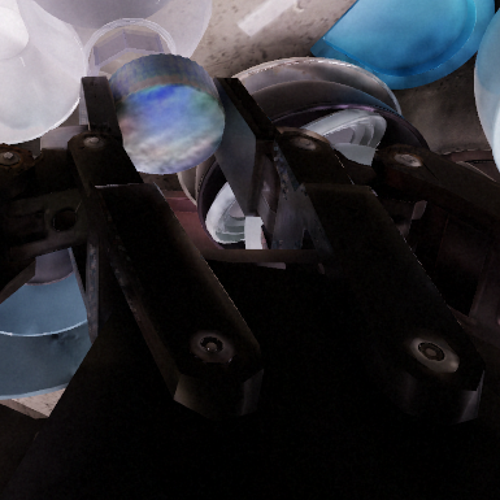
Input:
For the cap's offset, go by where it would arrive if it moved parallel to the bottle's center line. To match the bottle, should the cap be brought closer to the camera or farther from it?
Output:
Closer
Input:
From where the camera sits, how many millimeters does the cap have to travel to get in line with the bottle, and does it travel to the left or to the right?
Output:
5 mm, to the left
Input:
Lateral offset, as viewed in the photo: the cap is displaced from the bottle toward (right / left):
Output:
Right
